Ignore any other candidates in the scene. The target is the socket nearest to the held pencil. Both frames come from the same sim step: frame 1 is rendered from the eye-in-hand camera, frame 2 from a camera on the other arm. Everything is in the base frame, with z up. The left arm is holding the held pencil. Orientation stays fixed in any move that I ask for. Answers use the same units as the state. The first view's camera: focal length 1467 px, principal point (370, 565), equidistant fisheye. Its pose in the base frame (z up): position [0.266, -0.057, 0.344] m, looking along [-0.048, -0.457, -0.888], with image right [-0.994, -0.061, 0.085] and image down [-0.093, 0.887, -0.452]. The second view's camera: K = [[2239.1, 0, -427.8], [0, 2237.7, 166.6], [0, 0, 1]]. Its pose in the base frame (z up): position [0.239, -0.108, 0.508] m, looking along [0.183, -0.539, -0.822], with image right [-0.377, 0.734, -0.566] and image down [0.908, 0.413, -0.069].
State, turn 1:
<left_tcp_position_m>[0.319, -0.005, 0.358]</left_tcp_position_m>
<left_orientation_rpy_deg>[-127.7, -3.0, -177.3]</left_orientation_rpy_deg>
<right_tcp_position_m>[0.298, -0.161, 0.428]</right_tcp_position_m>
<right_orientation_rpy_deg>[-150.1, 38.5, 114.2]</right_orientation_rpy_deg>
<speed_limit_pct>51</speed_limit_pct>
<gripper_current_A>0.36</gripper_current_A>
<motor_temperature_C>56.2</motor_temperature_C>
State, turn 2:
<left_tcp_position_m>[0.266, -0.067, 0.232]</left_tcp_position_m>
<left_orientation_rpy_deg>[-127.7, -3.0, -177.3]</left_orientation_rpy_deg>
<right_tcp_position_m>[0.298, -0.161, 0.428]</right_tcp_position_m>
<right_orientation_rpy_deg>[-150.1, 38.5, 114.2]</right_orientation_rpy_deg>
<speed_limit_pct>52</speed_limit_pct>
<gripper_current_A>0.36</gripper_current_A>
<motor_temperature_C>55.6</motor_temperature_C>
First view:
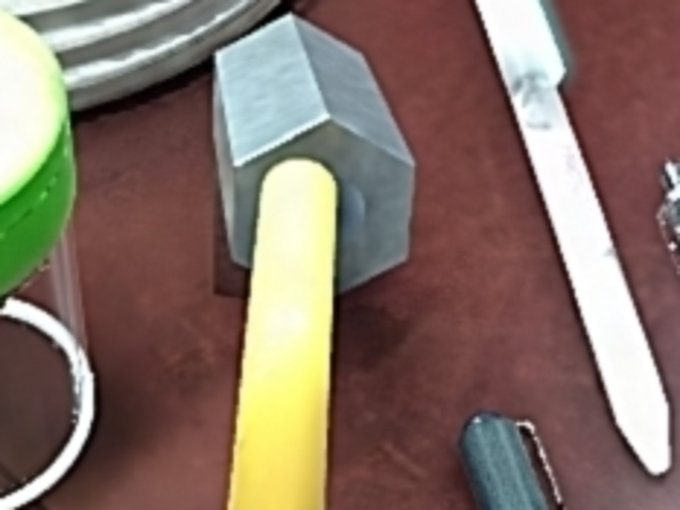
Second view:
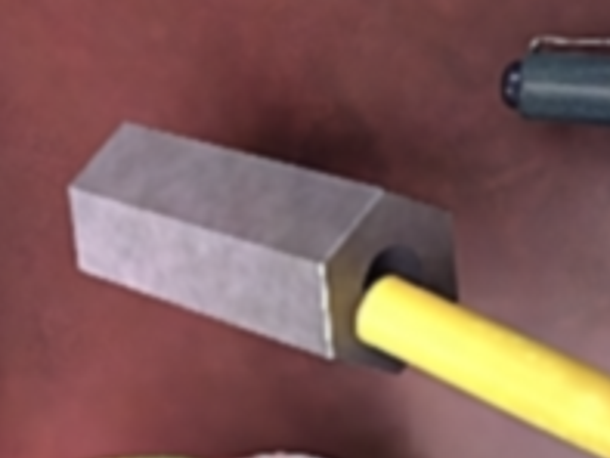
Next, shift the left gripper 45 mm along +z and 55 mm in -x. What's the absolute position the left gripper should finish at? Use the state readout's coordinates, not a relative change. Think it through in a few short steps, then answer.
Now at [0.266, -0.067, 0.232]
Move by [-0.055, 0.000, 0.045]
x: 0.266 - 0.055 = 0.211
y: -0.067 + 0.000 = -0.067
z: 0.232 + 0.045 = 0.277
Final answer: [0.211, -0.067, 0.277]

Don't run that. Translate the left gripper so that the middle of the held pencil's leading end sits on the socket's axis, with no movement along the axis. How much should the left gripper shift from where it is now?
[-0.004, 0.001, -0.004]
